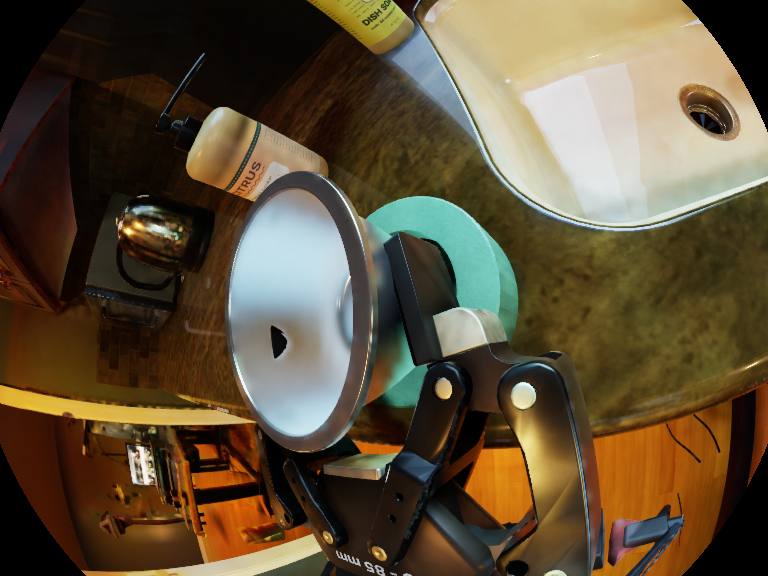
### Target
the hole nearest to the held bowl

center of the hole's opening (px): [392, 297]
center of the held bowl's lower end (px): [383, 310]
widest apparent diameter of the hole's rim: 140 px
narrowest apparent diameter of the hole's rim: 109 px
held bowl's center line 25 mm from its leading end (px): [342, 311]
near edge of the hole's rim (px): [454, 309]
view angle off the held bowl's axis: 40°
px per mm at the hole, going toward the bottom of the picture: 2.1
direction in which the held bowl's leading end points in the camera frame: [0.64, 0.05, 0.77]
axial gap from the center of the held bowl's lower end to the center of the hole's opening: 5.9 mm
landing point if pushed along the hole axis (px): [391, 312]
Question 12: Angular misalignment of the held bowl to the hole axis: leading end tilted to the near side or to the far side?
far side
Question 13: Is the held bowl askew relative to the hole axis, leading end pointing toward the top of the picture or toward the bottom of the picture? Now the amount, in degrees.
8° up
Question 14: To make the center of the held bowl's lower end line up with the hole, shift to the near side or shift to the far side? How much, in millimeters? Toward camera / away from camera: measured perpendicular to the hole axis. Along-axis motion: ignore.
1.4 mm to the far side
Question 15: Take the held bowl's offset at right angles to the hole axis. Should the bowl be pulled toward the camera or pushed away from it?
pushed
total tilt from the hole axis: 8°
